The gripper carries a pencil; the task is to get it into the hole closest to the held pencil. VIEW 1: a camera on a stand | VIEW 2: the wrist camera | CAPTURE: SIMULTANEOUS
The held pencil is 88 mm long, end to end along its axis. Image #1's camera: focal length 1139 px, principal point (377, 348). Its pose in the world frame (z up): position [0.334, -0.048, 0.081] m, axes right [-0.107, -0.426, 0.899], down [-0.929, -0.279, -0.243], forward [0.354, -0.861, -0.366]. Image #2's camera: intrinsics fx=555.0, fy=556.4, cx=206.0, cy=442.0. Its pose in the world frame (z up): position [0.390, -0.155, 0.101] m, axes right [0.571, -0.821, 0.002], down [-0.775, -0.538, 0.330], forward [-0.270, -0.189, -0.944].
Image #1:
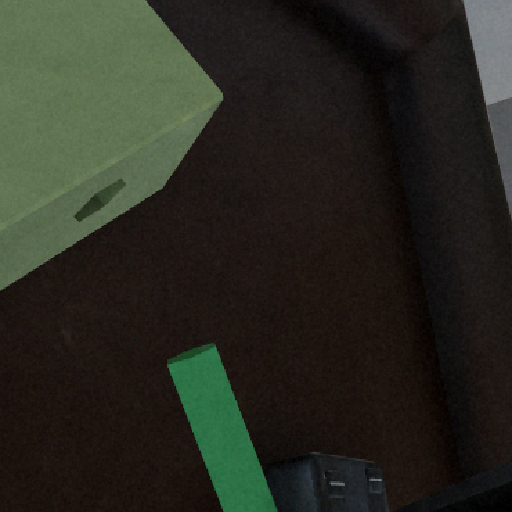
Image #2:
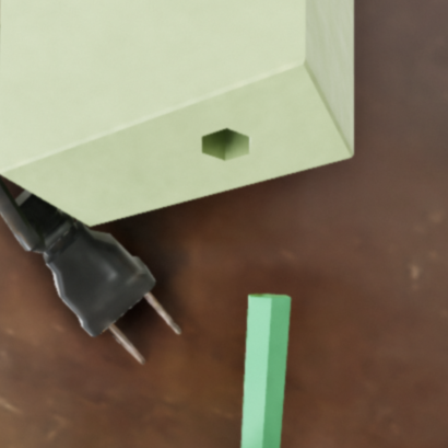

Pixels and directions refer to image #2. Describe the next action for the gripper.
Tilt the pencil's tail end 2.5 deg right and 21.9 deg to the near side, pivoting on its leading end. Shift the pencil 0.0072 m left and 0.0097 m to the near side. Then slide it straight in.
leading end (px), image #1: (190, 352)
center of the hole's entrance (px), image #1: (100, 200)
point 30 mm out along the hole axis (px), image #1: (257, 386)
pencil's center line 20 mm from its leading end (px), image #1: (242, 489)
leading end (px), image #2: (269, 295)
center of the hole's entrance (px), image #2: (226, 145)
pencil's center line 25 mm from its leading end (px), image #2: (260, 434)
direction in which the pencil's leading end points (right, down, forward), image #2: [0.03, -0.94, -0.33]
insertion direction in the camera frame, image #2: [0.01, -1.00, 0.05]
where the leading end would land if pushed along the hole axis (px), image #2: (270, 176)
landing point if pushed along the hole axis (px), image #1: (89, 232)
